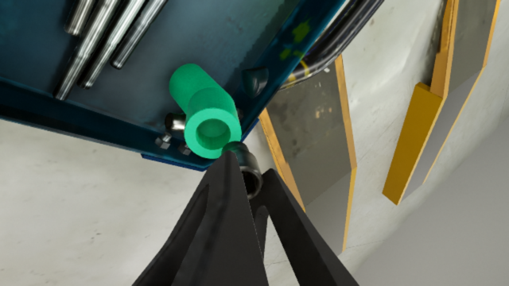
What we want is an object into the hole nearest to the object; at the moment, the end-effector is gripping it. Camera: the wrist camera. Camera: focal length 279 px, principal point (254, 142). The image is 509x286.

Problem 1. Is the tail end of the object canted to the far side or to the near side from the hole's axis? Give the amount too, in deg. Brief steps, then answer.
Leading end at (234, 152)
10 mm back along its center line: (237, 164)
If it were straight, that would be at (237, 164)
The difference has a component of 0.0 px to the near side
At about 1.99 px/mm, that's 0.0 / 1.99 = 0.0 mm
Its tail end leans asin(0.0 / 10) = 0° that way
Answer: 0 deg
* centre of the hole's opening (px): (213, 134)
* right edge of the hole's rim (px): (230, 132)
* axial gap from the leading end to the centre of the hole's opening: 19.6 mm
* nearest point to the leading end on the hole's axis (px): (214, 154)
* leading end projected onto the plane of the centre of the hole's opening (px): (231, 133)
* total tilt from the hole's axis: 1 deg
